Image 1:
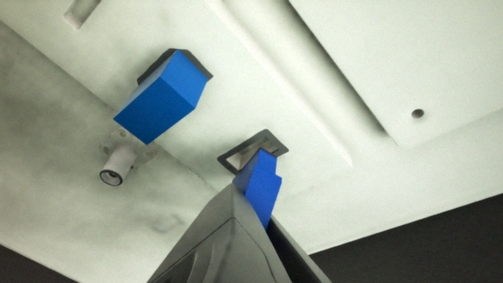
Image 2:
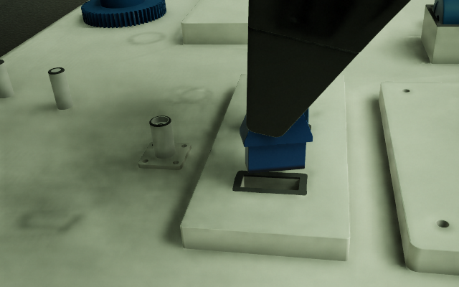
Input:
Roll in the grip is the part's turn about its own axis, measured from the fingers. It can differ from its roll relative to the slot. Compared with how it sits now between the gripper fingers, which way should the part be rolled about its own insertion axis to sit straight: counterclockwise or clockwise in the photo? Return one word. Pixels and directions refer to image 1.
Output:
clockwise

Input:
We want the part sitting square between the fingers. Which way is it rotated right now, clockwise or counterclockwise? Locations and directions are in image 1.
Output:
Right now it's rotated counterclockwise, by 13°.

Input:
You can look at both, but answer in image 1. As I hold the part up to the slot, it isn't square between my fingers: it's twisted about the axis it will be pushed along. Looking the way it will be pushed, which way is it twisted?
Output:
Counterclockwise

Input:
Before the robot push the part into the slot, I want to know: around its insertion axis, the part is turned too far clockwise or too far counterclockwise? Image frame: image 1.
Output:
Too far counterclockwise

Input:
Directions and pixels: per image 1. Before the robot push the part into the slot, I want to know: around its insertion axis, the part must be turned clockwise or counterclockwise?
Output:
Clockwise

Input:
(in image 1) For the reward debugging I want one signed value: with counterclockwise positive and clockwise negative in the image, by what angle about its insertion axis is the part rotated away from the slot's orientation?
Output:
18°

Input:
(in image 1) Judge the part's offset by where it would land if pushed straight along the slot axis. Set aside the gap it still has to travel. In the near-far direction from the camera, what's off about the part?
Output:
It's too near the camera.

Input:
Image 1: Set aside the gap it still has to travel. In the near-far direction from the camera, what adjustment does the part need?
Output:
Move it farther from the camera.

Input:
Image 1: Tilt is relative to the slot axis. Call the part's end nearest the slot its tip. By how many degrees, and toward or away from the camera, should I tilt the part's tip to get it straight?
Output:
4 degrees, toward the camera.

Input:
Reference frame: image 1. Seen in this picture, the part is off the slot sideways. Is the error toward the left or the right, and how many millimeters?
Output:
Toward the right, 1.7 mm
